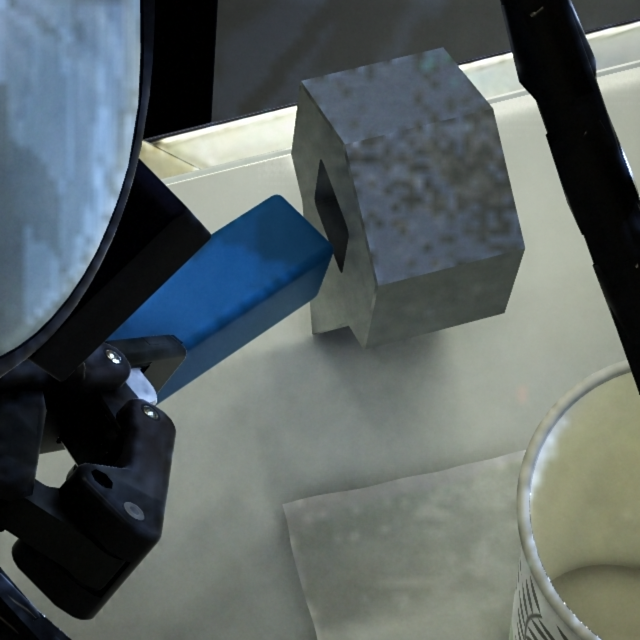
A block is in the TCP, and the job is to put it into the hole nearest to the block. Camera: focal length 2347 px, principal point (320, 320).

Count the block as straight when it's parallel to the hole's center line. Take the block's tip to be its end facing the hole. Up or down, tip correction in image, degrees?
Down 16.0°
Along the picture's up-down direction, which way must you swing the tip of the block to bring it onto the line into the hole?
Downward
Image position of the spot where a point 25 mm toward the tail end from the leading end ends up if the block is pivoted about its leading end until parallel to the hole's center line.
(212, 265)
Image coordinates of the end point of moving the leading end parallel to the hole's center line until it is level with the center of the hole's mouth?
(341, 232)
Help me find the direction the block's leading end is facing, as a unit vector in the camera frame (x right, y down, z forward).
[0.70, -0.48, 0.53]
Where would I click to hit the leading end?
(299, 243)
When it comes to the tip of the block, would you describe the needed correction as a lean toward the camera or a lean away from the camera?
Toward
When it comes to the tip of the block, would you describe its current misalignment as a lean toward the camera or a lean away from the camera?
Away
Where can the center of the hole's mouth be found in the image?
(331, 216)
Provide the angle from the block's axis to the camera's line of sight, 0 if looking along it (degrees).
57.4°
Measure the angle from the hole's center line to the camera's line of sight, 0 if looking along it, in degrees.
77.3°
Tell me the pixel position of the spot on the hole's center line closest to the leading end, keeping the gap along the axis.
(290, 226)
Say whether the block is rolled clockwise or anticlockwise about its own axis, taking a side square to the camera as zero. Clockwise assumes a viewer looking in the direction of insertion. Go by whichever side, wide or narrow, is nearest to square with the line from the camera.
Anticlockwise
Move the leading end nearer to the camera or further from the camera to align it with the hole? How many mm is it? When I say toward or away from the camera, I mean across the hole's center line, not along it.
Further, 7.0 mm
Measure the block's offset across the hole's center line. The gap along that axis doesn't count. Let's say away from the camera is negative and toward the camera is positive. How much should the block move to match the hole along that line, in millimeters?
-7.0 mm
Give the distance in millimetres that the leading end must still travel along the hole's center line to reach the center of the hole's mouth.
12.0 mm
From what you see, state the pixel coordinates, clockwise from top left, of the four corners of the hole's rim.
(320, 155), (349, 232), (341, 276), (313, 201)
